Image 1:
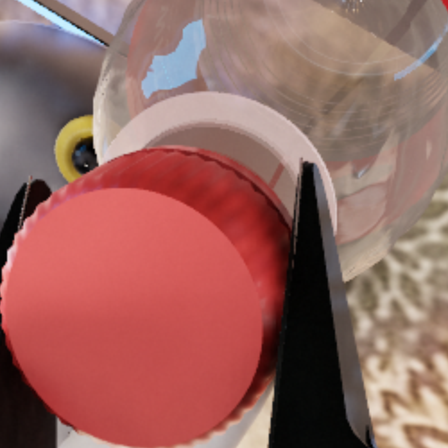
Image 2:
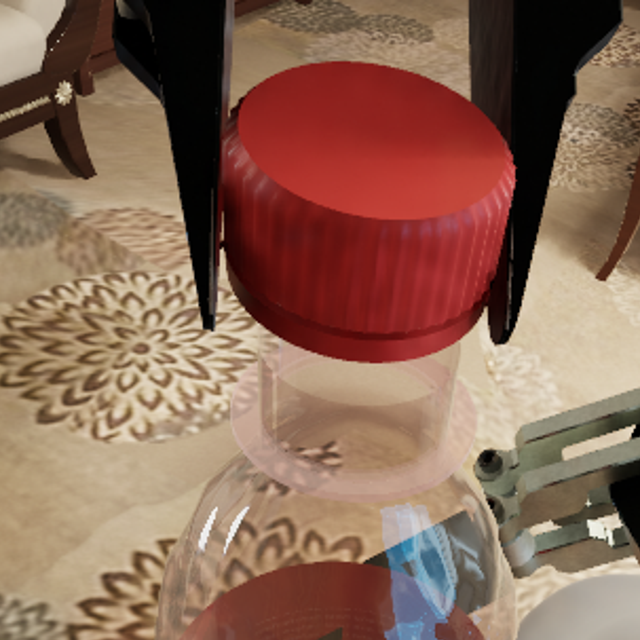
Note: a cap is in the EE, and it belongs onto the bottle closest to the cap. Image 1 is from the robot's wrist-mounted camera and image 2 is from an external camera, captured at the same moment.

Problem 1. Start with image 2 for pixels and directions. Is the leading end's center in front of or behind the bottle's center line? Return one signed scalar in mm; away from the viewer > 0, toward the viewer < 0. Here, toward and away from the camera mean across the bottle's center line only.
-0.1
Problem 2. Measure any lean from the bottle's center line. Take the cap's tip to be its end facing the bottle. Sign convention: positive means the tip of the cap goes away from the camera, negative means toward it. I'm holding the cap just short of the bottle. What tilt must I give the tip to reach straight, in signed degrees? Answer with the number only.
-8
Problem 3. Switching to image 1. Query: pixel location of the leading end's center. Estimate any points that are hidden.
(177, 277)
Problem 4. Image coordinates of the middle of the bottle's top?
(210, 215)
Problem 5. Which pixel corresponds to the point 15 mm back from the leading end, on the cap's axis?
(137, 313)
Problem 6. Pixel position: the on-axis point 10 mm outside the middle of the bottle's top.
(192, 243)
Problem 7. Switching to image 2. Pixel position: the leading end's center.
(360, 269)
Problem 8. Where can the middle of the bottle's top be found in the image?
(356, 406)
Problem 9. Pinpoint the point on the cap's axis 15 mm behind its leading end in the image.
(373, 156)
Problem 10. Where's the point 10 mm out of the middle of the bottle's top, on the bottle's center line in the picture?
(361, 345)
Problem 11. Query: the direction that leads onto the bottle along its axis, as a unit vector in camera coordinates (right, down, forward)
[-0.16, 0.70, 0.70]
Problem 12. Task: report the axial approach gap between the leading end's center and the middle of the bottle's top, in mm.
20.9 mm
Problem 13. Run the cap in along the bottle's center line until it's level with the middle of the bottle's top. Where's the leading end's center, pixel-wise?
(350, 406)
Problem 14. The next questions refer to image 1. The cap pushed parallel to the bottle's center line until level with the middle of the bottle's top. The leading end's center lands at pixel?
(216, 215)
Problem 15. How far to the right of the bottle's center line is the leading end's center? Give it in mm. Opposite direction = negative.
0.8
